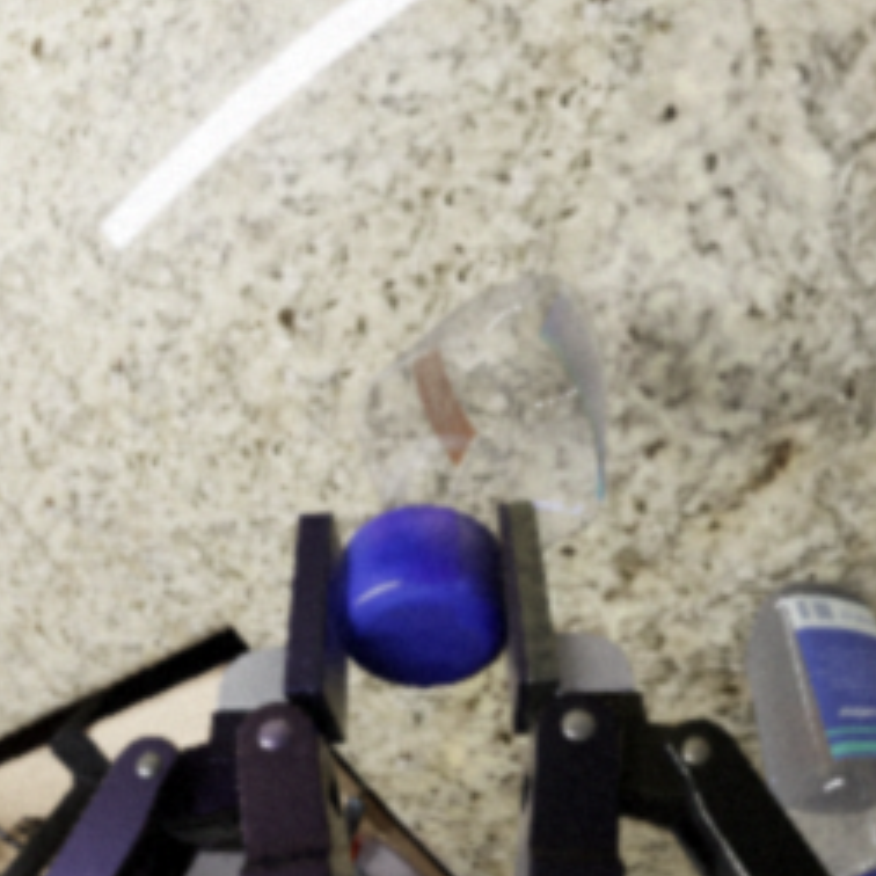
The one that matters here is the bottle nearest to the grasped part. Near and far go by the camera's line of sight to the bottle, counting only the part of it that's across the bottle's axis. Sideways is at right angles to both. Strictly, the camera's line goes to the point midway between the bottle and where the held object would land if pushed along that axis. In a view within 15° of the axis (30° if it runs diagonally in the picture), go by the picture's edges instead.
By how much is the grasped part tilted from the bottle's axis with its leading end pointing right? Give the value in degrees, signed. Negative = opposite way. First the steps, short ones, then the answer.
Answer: Leading end at [423, 566]
10 mm back along its center line: [424, 605]
If it were straight, that would be at [409, 594]
The difference has a component of 17.7 px right
At about 5.63 px/mm, that's 17.7 / 5.63 = 3.1 mm
Its back end leans asin(3.1 / 10) = 18° that way, so its leading end points left
=> -18
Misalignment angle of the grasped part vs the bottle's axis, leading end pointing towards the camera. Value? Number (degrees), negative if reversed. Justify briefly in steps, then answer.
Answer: Leading end at [423, 566]
10 mm back along its center line: [424, 605]
If it were straight, that would be at [409, 594]
The difference has a component of 5.4 px away from the camera
At about 4.5 px/mm, that's 5.4 / 4.5 = 1.2 mm
Its back end leans asin(1.2 / 10) = 7° that way, so its leading end points towards the camera
=> 7
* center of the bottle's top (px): [452, 508]
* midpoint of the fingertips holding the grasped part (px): [422, 536]
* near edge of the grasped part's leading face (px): [455, 508]
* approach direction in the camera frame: [0.23, -0.41, 0.88]
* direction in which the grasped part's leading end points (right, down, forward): [-0.02, -0.62, 0.78]
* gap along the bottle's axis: 25.9 mm
